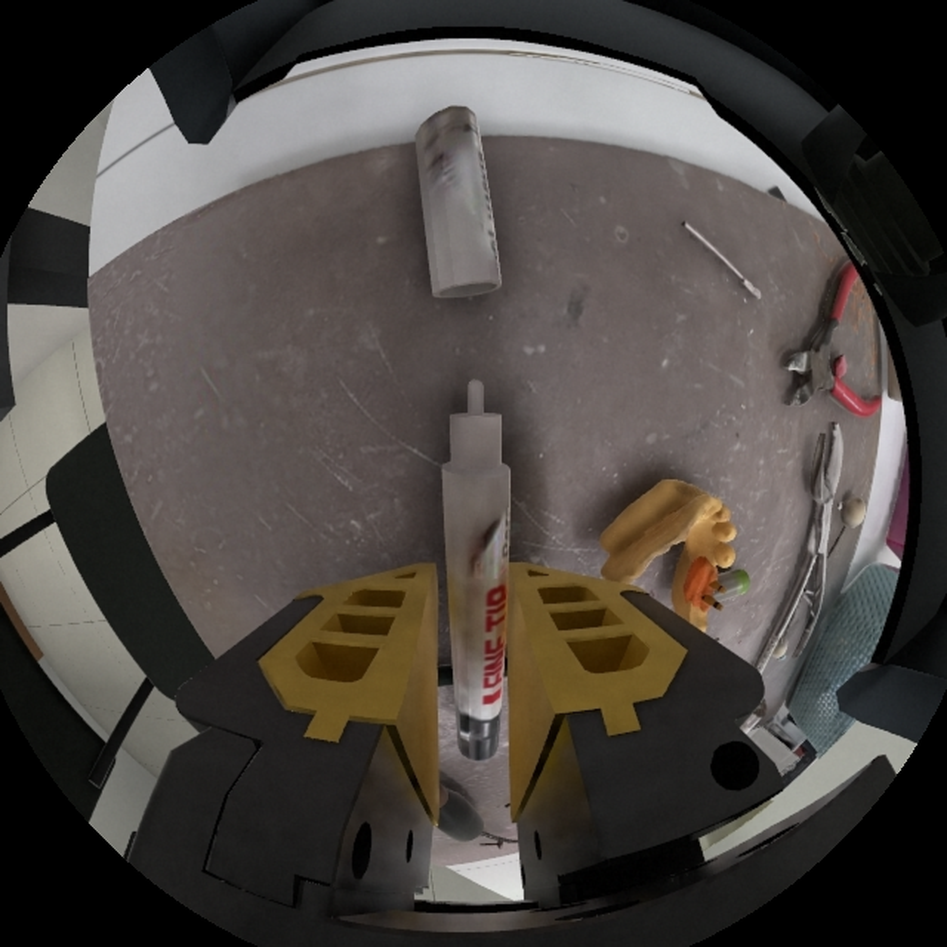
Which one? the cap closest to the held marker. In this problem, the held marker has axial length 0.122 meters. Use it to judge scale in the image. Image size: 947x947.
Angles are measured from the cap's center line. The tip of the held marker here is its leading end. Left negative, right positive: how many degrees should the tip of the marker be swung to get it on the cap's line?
-5.4°
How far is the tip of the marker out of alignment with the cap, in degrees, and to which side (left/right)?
5.4 degrees, right
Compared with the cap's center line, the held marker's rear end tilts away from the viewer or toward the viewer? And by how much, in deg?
4.1° toward
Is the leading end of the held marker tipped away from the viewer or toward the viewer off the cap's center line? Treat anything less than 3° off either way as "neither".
Away
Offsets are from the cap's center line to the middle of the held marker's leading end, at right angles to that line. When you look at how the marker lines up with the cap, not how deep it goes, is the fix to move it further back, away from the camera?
Yes
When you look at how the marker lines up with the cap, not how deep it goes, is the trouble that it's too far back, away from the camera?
No
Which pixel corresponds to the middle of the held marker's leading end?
(475, 379)
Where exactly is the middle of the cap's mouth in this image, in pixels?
(467, 289)
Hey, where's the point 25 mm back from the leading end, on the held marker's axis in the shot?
(476, 493)
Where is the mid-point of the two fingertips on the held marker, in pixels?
(471, 576)
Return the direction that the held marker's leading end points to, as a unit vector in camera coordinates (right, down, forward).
[-0.01, -0.97, -0.25]
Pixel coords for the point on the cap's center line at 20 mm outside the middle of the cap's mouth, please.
(477, 379)
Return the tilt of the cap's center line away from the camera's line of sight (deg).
79.0
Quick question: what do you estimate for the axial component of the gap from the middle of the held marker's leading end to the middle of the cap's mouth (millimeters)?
19.8
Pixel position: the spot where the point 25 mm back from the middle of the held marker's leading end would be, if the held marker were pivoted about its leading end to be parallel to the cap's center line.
(486, 490)
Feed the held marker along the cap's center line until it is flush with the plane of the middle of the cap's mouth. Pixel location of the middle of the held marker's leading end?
(465, 287)
